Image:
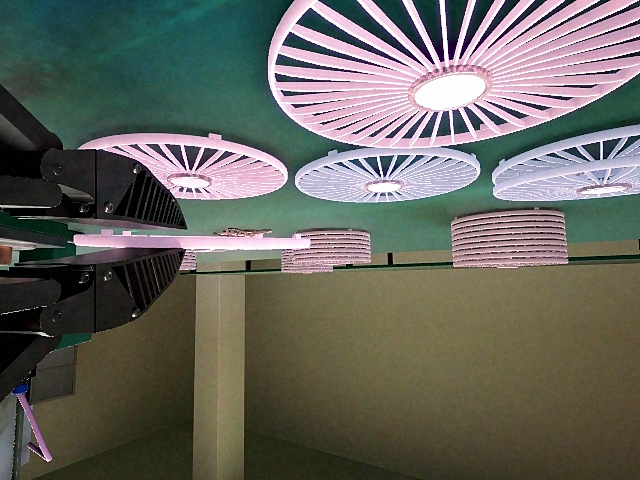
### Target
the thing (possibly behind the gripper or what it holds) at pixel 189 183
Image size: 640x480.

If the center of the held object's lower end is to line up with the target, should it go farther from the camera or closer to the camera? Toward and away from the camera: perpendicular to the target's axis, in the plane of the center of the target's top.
Farther
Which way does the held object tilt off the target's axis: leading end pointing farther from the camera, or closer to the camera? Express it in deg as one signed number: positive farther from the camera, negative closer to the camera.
-6.9
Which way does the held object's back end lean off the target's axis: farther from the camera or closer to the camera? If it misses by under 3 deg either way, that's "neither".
Farther
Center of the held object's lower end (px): [202, 232]
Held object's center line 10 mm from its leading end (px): [202, 247]
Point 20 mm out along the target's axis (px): [189, 210]
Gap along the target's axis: 39.0 mm
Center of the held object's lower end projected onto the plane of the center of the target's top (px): [203, 174]
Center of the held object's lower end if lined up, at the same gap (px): [188, 236]
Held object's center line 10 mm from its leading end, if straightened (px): [202, 247]
